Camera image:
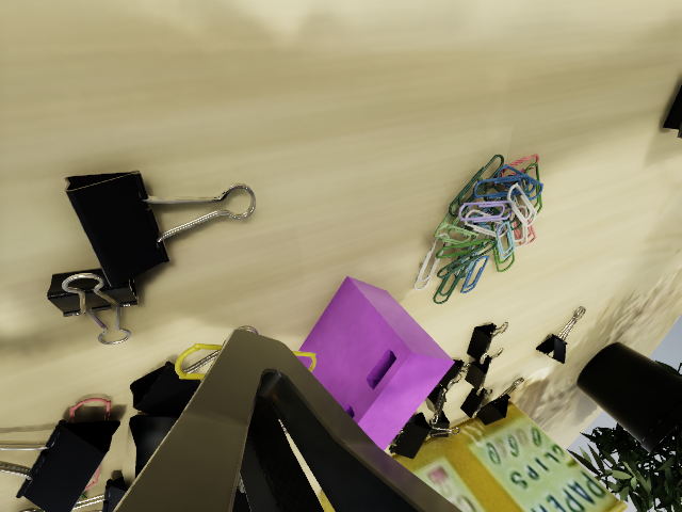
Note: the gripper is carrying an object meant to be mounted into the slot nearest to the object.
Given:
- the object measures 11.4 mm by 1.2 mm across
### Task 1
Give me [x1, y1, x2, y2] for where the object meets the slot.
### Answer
[290, 310, 440, 460]
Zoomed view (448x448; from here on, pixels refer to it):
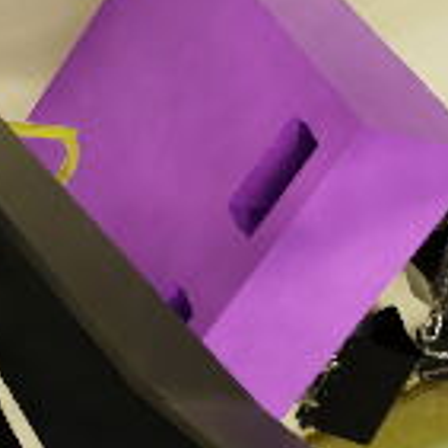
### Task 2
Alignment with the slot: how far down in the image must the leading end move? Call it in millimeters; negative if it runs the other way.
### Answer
-2.8
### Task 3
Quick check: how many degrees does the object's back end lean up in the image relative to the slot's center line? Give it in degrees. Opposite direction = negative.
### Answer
-3.5
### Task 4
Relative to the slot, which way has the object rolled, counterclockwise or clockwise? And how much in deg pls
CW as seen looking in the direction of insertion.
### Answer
Counterclockwise, 3.2°
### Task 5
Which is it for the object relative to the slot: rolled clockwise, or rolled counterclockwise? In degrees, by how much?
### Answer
Counterclockwise, 3.2°
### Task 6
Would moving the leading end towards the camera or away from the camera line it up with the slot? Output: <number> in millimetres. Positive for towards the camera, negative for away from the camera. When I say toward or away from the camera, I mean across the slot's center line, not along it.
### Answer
+2.3
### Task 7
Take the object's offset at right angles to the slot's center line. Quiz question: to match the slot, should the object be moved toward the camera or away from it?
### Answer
Toward it
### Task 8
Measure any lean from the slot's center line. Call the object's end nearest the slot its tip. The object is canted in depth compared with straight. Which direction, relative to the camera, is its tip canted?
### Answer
Away from the camera
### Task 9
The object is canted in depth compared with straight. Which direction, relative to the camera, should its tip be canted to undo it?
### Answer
Toward the camera
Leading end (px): (70, 174)
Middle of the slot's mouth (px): (271, 175)
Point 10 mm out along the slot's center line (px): (212, 166)
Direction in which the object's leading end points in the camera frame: [0.67, 0.27, 0.69]
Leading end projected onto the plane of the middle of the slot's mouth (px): (254, 198)
